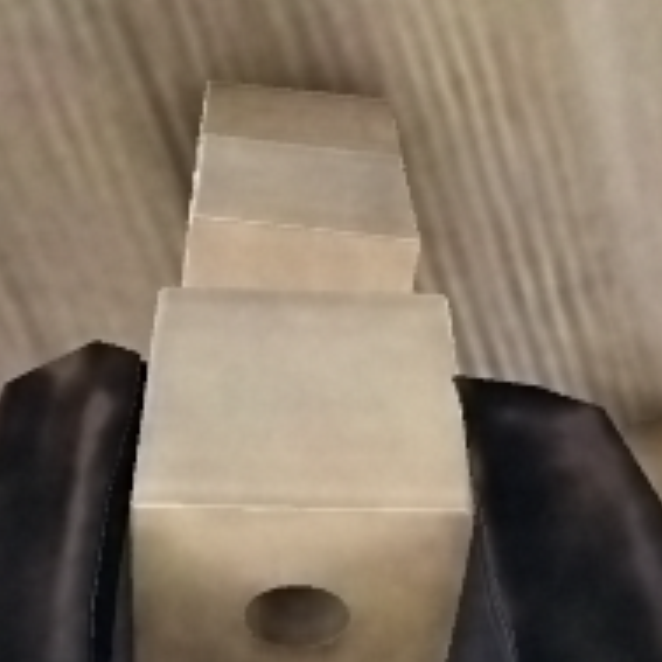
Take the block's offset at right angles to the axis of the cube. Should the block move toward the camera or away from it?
away
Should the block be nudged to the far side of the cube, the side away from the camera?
Yes
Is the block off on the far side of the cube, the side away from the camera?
No
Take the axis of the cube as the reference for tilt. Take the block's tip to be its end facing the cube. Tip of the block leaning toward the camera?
Yes
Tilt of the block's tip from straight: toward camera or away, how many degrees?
Toward, 14°
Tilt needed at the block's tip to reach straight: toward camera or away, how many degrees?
Away, 14°
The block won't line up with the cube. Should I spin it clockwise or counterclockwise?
Spin it 4° clockwise.
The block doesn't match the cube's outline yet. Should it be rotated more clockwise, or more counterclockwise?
It should be rotated more clockwise.
